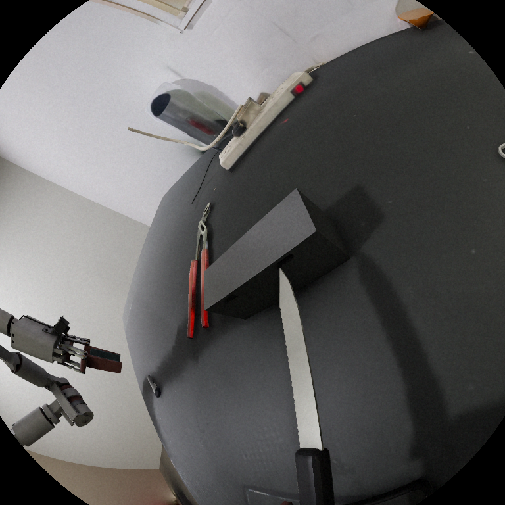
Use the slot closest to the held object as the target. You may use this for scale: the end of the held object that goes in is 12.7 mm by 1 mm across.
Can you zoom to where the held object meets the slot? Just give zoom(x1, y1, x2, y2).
zoom(240, 200, 360, 320)
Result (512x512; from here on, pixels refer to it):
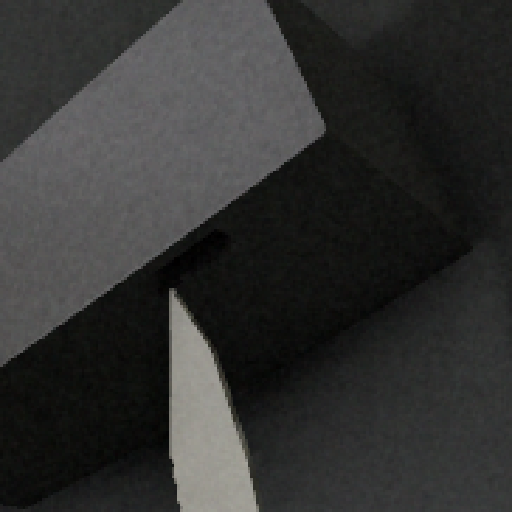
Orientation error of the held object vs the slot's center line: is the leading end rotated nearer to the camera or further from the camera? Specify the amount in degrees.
Further, 4 deg
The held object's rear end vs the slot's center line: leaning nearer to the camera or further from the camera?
Nearer
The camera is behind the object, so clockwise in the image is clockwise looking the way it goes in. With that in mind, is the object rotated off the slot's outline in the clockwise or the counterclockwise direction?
It's rotated off in the counterclockwise direction.
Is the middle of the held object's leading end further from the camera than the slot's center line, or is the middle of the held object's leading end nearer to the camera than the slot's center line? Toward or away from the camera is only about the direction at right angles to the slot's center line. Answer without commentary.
Nearer
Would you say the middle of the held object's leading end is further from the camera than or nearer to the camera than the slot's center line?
Nearer
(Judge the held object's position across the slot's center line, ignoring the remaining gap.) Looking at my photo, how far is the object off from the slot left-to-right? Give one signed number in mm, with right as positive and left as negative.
-3 mm
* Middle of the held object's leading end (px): (173, 288)
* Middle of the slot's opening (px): (186, 265)
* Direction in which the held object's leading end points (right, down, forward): [-0.08, -0.74, 0.67]
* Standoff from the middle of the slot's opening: 6 mm
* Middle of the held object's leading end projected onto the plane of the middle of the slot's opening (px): (165, 256)
